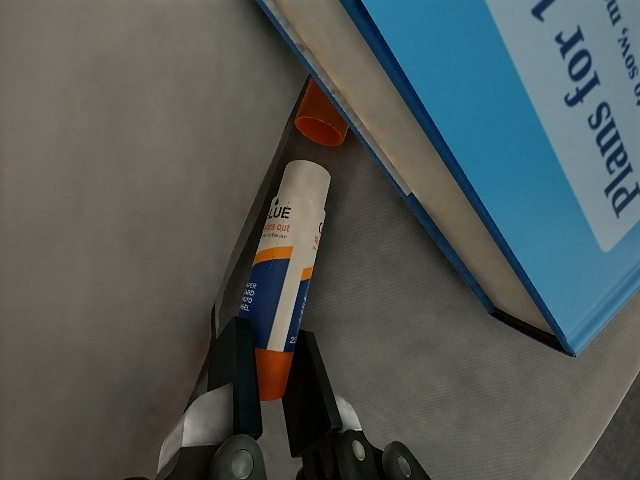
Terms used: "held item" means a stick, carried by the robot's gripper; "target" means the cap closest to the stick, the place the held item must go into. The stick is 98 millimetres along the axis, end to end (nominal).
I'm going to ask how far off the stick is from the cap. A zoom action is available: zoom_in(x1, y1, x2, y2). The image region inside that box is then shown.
zoom_in(130, 70, 460, 400)
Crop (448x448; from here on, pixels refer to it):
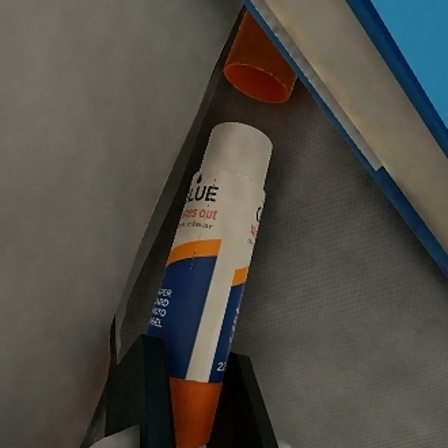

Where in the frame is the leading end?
[241, 141]

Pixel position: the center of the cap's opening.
[256, 84]

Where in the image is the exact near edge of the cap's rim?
[261, 70]

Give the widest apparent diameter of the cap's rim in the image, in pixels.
66

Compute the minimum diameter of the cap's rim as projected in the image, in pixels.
27

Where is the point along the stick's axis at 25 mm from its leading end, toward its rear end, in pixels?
[225, 202]

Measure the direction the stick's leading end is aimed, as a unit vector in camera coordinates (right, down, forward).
[0.22, -0.93, 0.29]

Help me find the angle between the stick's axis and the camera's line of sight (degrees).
59

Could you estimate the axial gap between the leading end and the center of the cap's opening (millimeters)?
22.5

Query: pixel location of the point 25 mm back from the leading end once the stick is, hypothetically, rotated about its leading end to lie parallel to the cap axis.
[217, 204]

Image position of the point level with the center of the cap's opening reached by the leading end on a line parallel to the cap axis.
[263, 86]

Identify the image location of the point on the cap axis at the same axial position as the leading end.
[235, 139]

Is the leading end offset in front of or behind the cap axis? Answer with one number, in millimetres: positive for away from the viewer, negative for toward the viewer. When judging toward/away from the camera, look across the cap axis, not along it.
-0.9

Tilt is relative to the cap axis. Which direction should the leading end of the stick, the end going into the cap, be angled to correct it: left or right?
right

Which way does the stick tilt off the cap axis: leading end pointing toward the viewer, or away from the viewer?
Away

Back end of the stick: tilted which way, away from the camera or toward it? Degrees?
Toward the camera, 17°

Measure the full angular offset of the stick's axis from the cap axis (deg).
18
